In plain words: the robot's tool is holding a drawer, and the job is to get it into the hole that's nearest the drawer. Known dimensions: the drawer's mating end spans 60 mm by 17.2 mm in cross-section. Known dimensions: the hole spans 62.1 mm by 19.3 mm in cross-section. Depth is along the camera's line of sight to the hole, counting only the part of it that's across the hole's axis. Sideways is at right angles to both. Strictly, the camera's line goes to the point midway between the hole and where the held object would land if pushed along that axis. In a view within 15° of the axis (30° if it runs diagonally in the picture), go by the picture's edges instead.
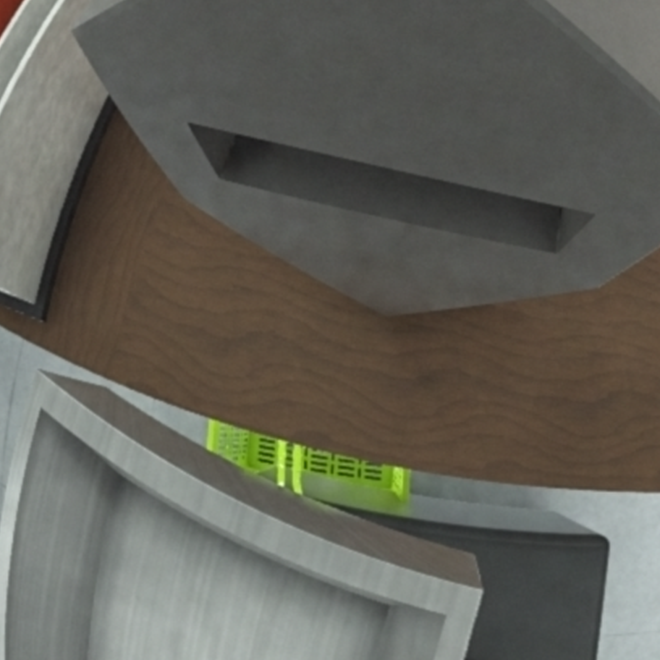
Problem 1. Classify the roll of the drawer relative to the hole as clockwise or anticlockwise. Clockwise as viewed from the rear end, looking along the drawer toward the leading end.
anticlockwise
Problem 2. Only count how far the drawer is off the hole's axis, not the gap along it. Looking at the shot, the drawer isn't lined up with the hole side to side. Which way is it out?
Left
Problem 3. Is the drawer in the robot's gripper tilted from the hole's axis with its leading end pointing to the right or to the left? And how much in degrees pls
10° right
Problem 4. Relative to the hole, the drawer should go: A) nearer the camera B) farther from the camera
B
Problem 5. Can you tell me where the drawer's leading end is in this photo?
(243, 482)
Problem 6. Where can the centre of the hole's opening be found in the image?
(383, 195)
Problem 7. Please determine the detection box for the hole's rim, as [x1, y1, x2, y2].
[186, 121, 596, 253]
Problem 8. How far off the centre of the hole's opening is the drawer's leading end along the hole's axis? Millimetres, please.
44.3 mm
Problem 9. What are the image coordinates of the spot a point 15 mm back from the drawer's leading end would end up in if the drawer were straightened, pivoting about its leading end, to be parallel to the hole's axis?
(236, 593)
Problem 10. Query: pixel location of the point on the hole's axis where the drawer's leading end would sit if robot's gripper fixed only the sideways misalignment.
(330, 492)
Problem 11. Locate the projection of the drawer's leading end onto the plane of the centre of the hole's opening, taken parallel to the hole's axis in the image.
(315, 156)
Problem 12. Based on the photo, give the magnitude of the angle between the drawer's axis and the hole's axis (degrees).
10
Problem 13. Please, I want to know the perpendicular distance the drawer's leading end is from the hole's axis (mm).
12.9
